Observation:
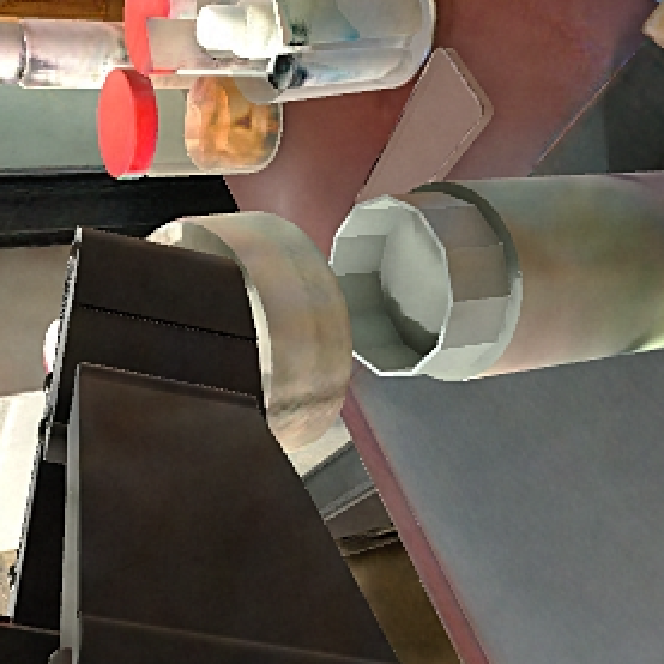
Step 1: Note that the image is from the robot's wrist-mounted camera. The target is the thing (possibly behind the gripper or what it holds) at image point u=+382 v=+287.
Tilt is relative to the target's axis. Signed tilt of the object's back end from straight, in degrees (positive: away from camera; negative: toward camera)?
-11°

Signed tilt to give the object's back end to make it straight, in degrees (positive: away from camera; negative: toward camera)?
+11°

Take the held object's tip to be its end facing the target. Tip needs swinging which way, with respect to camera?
Toward the camera.

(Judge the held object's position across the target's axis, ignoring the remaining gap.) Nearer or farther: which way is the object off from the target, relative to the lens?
Nearer

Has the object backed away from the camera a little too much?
No

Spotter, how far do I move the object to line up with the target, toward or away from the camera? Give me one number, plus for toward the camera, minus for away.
-17.6 mm

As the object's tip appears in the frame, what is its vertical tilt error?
Tip tilted up

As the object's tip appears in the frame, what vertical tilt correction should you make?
Tip tilted down

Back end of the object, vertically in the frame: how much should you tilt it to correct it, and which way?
2°, up

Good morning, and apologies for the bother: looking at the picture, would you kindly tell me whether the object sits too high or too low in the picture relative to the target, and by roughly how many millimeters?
Too low, by 8.6 mm
